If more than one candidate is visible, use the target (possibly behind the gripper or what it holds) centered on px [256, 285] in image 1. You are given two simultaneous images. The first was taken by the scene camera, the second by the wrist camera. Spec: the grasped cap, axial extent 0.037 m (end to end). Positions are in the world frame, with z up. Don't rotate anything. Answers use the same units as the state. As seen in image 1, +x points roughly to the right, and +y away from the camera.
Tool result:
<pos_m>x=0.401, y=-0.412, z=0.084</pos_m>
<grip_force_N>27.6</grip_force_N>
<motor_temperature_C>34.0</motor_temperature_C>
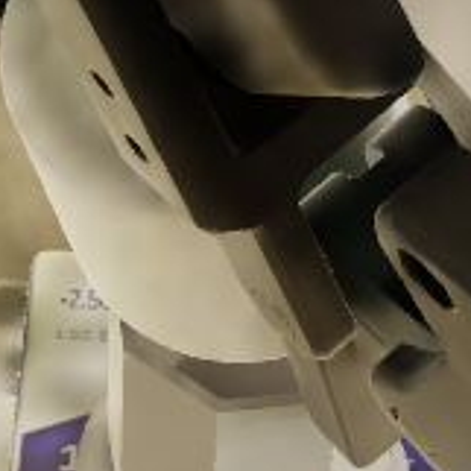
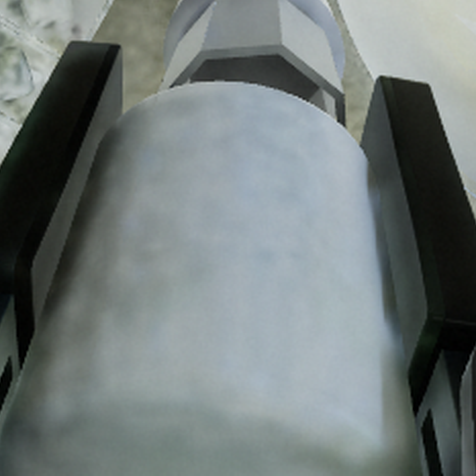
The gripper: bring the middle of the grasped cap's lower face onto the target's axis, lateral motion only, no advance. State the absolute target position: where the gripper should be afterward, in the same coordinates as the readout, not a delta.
x=0.402, y=-0.413, z=0.084
